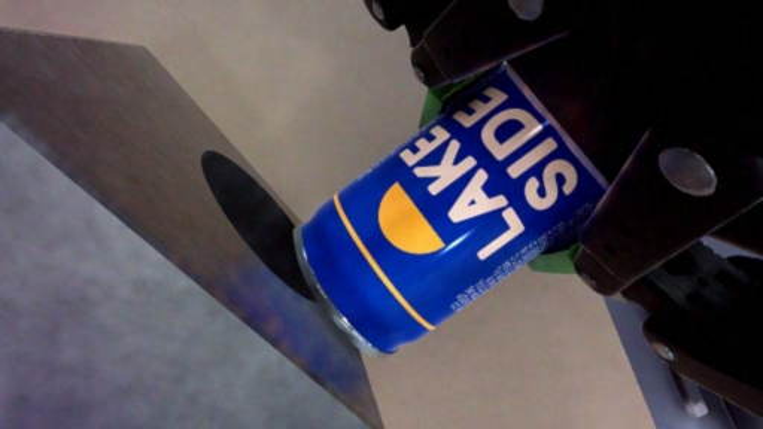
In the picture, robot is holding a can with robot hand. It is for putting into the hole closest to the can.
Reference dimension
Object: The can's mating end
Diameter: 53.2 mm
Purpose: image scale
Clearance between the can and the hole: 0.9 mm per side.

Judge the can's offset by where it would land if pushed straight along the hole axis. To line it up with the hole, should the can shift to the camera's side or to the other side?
the camera's side
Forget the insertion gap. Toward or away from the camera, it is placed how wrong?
Too far away from the camera
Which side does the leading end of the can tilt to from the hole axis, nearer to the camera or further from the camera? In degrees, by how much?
Further, 5°
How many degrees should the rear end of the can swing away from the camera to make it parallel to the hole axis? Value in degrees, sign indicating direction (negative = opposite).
5
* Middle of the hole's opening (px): (271, 226)
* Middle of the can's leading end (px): (341, 291)
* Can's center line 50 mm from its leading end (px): (462, 200)
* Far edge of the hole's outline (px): (292, 222)
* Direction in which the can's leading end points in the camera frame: [-0.79, 0.60, 0.08]
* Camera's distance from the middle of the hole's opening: 11.5 cm
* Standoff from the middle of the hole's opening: 2.3 mm
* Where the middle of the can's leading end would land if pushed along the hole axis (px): (335, 295)
